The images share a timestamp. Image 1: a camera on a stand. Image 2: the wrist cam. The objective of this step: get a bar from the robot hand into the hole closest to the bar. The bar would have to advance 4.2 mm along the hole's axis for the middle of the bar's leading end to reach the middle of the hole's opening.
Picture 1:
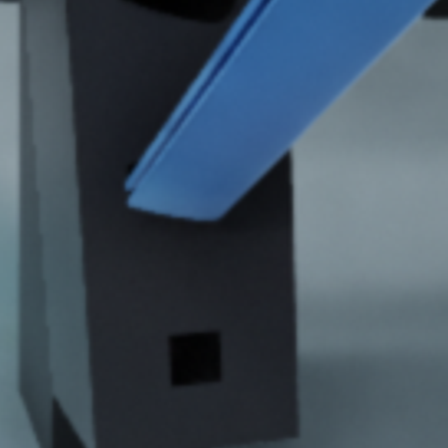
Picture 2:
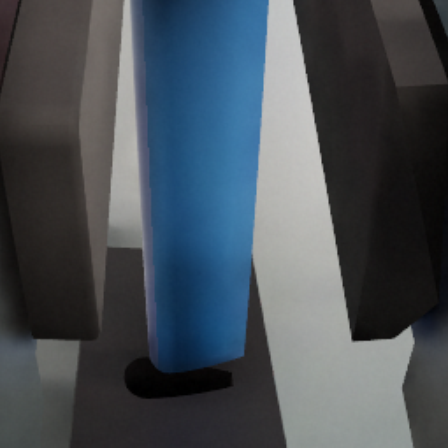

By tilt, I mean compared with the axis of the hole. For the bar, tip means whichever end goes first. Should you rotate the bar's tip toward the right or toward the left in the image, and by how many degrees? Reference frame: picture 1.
Toward the right, 3°
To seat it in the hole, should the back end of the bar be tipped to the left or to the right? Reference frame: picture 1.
left
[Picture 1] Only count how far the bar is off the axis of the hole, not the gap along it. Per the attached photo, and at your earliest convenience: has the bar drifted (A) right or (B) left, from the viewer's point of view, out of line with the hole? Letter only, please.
B
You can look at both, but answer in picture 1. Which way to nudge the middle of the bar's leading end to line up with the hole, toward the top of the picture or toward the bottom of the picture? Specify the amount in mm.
up, 1.6 mm
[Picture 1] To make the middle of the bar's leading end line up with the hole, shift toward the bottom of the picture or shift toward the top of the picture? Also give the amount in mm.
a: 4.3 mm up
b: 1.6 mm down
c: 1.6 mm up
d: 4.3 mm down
c
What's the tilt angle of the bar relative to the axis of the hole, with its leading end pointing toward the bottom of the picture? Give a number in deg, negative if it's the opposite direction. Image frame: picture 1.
+22
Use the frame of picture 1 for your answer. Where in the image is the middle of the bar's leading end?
(177, 192)
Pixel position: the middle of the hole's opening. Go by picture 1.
(187, 176)
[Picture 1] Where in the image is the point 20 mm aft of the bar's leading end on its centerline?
(227, 131)
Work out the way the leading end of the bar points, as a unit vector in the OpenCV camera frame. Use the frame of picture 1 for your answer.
[-0.34, 0.20, 0.92]
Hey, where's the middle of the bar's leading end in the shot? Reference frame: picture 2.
(196, 349)
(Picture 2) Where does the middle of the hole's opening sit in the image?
(178, 378)
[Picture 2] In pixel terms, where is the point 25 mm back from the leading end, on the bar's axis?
(197, 248)
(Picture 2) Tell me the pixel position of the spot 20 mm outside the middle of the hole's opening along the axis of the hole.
(186, 264)
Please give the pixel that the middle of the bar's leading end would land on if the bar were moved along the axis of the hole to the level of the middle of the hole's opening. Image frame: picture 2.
(194, 372)
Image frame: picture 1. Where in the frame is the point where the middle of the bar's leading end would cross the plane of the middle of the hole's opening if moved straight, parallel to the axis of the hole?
(169, 190)
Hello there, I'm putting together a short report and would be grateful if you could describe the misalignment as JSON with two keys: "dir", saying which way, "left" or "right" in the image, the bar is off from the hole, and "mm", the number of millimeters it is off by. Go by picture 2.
{"dir": "right", "mm": 2.2}
